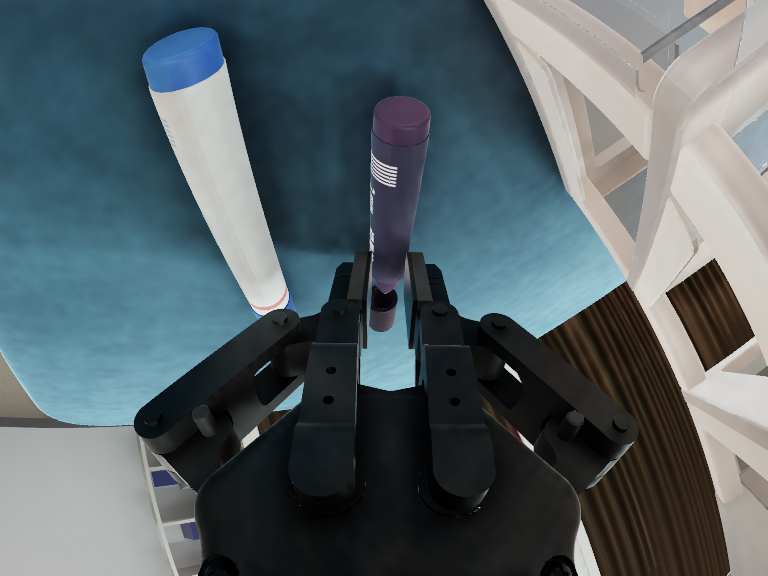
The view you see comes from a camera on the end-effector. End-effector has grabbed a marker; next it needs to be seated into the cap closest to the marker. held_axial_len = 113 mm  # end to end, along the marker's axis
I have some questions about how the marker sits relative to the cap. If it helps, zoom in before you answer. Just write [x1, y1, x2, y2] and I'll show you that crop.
[340, 240, 440, 340]
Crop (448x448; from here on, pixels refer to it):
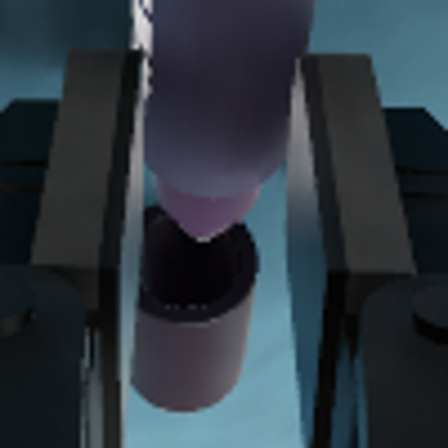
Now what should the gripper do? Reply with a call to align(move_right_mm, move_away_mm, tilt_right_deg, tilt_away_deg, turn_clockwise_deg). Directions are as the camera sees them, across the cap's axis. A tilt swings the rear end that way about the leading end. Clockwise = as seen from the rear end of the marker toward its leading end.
align(-1.6, 0.4, -1, 1, 0)
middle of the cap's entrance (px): (187, 259)
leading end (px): (201, 235)
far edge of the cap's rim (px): (189, 213)
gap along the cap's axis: 7.5 mm
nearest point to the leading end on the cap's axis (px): (188, 231)
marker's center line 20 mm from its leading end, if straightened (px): (206, 152)
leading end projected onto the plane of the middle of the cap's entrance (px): (200, 263)
